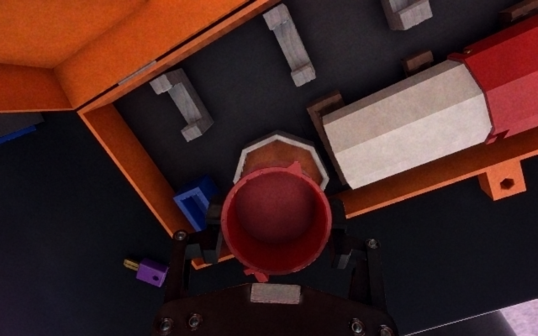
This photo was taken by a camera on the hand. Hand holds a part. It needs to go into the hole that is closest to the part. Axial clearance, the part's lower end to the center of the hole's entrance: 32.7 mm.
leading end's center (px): (275, 203)
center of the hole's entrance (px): (280, 180)
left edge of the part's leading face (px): (232, 195)
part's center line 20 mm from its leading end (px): (275, 211)
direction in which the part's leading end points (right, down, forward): [0.01, -0.10, 0.99]
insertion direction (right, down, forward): [0.12, -0.43, 0.90]
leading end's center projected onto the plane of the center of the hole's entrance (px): (280, 180)

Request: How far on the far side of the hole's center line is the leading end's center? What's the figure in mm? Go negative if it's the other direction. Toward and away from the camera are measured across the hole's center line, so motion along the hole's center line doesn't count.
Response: -0.5

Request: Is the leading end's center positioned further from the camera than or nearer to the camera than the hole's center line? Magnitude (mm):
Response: 0.5 mm nearer

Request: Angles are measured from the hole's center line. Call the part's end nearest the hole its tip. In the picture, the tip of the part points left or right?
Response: left

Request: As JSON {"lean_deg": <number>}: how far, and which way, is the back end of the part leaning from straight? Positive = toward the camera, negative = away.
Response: {"lean_deg": 20.2}

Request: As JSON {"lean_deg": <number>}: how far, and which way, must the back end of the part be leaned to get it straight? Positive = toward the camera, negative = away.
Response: {"lean_deg": -20.2}
